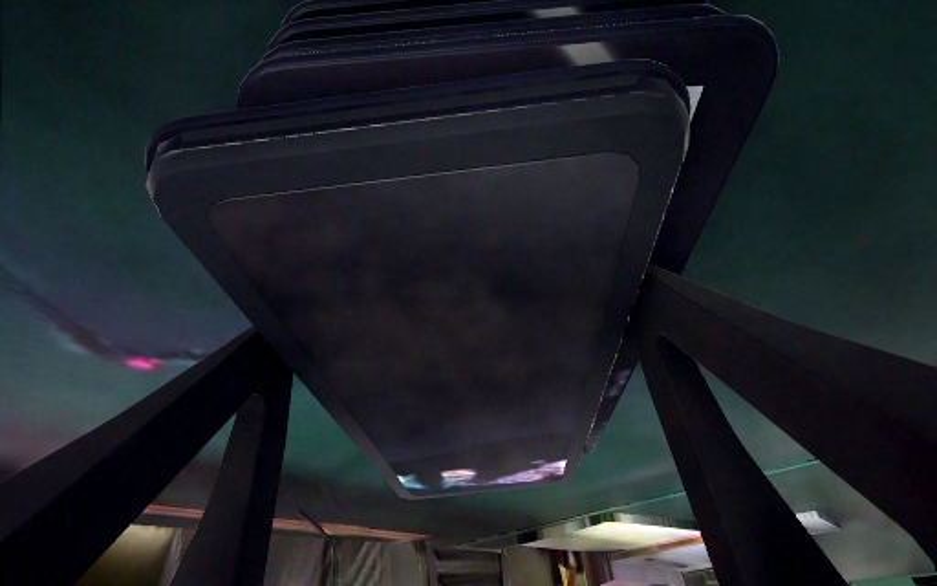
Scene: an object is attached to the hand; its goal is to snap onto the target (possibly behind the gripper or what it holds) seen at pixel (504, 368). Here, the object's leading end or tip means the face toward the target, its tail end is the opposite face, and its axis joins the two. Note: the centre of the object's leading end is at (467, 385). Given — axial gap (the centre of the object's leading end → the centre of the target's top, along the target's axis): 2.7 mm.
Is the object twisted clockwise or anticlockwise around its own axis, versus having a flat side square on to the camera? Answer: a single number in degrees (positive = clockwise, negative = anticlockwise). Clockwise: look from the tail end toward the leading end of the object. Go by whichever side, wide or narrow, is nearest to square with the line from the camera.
-3

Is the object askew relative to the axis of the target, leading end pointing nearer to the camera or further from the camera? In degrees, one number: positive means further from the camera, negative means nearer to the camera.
0

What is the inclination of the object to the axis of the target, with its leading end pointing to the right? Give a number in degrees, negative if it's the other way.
-1

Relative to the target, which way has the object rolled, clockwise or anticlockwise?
Anticlockwise

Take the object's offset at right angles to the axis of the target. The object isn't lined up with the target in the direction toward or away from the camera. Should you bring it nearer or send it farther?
Nearer

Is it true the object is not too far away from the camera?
No

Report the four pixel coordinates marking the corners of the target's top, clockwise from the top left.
(200, 67), (818, 10), (593, 456), (416, 469)

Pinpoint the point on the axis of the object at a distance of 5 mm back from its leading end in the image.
(468, 401)

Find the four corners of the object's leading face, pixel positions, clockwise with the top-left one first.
(114, 121), (705, 44), (573, 465), (398, 483)

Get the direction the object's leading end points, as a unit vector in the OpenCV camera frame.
[-0.07, -0.77, 0.63]

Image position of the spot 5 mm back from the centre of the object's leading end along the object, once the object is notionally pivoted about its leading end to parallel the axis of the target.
(468, 402)

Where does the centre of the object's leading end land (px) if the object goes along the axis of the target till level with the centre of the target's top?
(466, 376)
